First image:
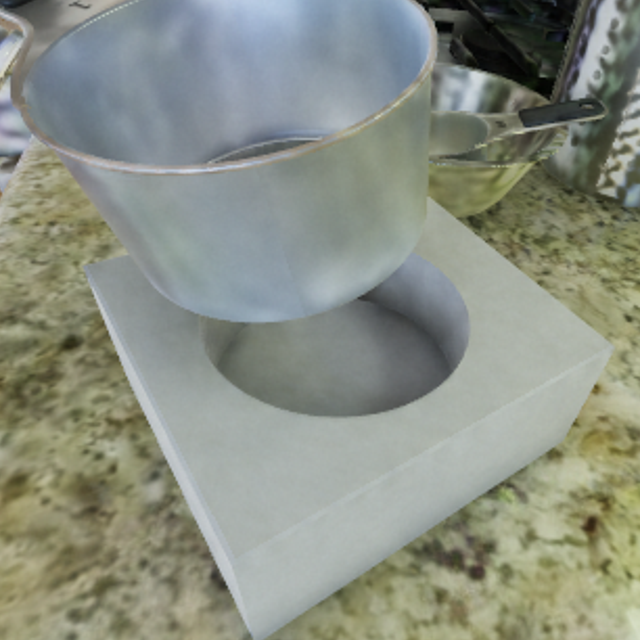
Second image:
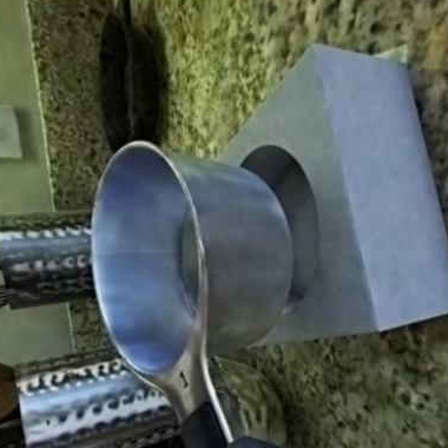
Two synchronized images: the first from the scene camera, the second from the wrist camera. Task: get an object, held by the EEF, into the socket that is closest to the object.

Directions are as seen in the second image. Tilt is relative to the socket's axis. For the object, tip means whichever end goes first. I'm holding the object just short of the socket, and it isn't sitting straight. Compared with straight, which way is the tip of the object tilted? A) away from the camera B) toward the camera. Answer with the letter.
A
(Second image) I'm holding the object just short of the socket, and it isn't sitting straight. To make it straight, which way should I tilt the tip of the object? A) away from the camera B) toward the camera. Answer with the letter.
B
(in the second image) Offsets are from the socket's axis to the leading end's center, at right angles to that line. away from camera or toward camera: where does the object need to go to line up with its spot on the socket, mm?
away from camera, 13 mm
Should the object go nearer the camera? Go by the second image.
No
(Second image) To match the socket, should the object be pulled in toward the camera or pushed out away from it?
Pushed out
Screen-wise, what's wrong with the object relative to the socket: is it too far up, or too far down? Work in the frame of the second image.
It's too far down on the screen.
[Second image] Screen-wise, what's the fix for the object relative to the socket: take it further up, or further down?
Take it further up on the screen.
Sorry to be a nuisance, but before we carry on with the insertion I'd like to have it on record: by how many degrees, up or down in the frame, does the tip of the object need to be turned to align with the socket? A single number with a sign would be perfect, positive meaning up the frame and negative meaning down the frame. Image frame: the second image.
+3.5°
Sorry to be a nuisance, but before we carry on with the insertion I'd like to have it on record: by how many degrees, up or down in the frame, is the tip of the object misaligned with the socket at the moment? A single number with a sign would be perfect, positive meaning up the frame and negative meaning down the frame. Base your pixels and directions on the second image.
-3.5°
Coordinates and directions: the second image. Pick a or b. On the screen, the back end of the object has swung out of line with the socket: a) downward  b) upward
b
